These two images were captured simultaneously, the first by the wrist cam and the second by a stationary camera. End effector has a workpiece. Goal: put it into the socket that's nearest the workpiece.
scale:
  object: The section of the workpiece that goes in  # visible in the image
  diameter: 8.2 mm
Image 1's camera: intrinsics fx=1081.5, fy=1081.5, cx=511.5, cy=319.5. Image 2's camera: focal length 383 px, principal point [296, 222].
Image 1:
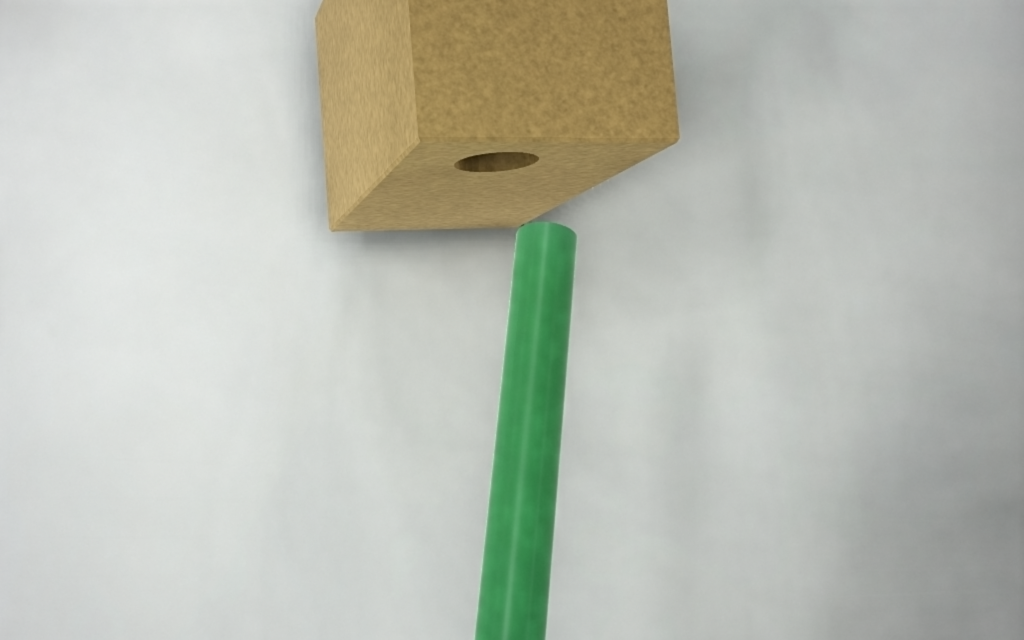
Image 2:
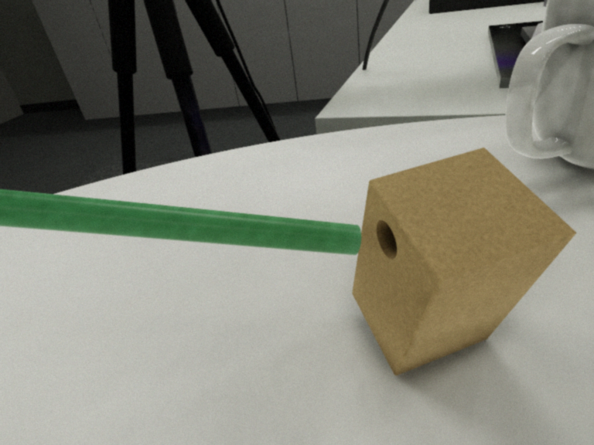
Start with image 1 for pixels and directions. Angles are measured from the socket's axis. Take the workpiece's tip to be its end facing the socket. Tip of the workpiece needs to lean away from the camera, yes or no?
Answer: No
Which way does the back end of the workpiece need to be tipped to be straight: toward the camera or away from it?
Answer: The back end needs to be tipped away from the camera.
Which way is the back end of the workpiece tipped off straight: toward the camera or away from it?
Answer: The back end is tipped toward the camera.
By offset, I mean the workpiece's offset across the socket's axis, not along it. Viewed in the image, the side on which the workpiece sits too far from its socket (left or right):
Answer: Right
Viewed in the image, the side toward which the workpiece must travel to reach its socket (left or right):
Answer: Left
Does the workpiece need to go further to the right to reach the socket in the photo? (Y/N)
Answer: N
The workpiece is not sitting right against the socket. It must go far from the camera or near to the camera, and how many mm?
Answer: Far from the camera, by 7.5 mm.
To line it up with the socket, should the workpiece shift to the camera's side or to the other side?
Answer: the other side
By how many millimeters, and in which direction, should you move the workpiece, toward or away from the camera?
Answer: 7.5 mm away from the camera
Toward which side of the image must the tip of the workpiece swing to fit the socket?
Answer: Left
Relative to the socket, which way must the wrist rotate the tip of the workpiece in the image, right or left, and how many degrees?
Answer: Left, 10 degrees
